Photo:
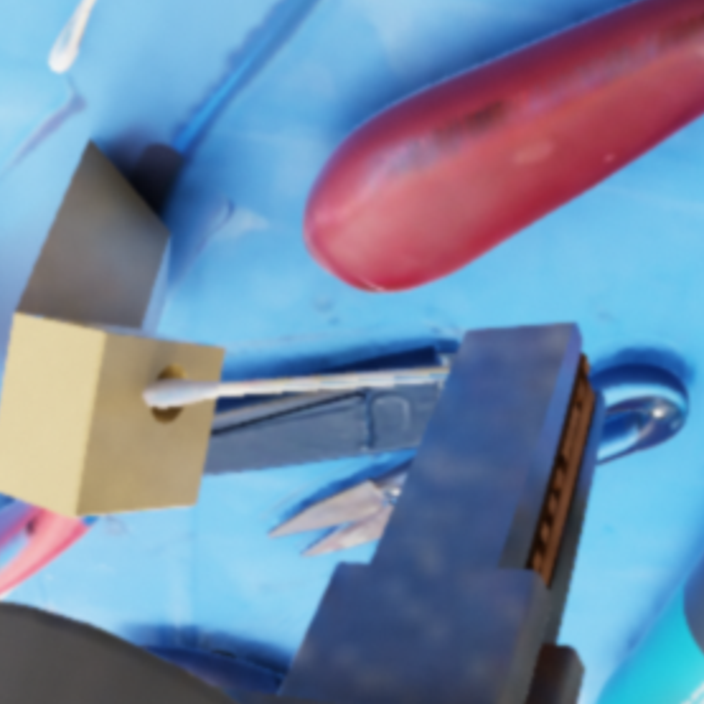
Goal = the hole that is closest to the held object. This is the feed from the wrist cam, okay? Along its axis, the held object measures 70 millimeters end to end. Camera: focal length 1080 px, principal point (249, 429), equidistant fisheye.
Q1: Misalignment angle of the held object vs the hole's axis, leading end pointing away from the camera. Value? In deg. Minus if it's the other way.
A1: 3
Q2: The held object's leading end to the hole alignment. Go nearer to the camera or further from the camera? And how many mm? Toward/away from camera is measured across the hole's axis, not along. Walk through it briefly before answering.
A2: Leading end at (146, 394), hole at (170, 394)
Gap along the axis ≈ 0.3 mm
Pushed straight in, it lands at (144, 394)
Its miss has a component of 24.5 px nearer to the camera
Scale that way ≈ 3.5 px/mm
Offset = 24.5 / 3.5 = 7.0 mm
Answer: 7.0 mm further
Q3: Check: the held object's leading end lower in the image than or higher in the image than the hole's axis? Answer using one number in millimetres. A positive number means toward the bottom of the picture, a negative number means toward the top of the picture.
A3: 1.1
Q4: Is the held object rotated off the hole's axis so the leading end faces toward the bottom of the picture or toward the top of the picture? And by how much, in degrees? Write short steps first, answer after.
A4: Leading end at (146, 394)
50 mm back along its center line: (425, 373)
If it were straight, that would be at (422, 464)
The difference has a component of 88.8 px toward the top of the picture
At about 7.07 px/mm, that's 88.8 / 7.07 = 12.6 mm
Its rear end leans asin(12.6 / 50) = 15° that way, so its leading end points toward the bottom of the picture
Answer: 15 degrees down
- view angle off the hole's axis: 55 degrees
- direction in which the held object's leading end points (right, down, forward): [-0.84, 0.04, 0.55]
